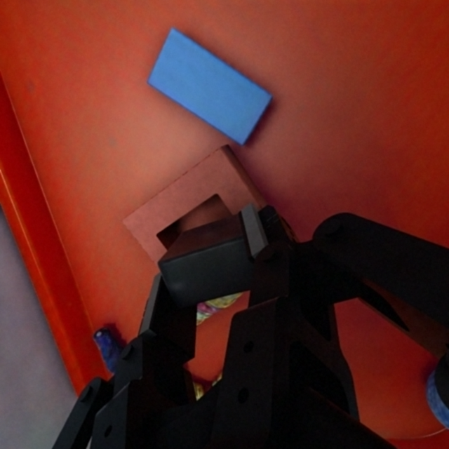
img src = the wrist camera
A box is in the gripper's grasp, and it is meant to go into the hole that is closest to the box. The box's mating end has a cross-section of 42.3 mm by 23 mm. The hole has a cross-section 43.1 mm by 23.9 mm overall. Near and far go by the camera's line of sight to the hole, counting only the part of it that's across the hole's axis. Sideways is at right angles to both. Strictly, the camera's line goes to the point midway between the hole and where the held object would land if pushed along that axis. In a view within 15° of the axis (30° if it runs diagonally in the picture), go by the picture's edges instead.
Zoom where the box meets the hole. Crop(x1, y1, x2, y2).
crop(120, 110, 340, 330)
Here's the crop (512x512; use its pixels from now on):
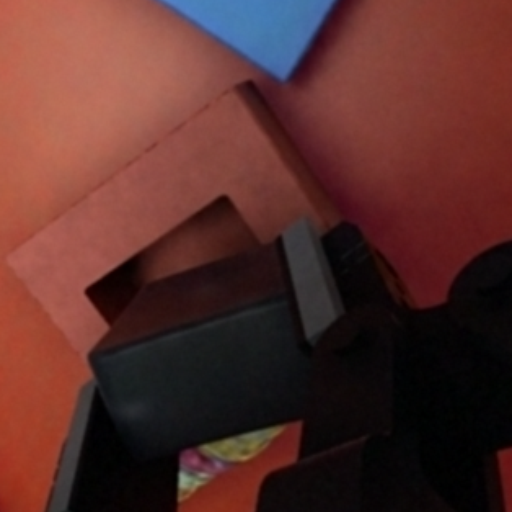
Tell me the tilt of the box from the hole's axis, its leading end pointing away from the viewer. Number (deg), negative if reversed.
2
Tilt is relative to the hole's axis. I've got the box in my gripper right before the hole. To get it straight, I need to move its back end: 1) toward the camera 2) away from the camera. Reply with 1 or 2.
2
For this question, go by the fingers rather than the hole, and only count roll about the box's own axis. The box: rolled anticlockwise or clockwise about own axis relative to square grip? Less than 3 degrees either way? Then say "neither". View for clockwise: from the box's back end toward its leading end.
clockwise
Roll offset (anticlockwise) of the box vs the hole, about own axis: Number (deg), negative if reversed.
-15
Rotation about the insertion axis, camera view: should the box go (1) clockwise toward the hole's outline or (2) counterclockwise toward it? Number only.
2
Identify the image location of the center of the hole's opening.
(180, 284)
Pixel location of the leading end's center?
(245, 300)
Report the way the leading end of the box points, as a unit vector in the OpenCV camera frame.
[0.13, -0.27, 0.95]
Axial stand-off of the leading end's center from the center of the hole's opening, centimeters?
0.31 cm
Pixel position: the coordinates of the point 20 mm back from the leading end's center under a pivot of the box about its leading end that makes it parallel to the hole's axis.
(231, 335)
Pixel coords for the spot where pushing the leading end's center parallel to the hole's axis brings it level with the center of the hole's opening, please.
(246, 296)
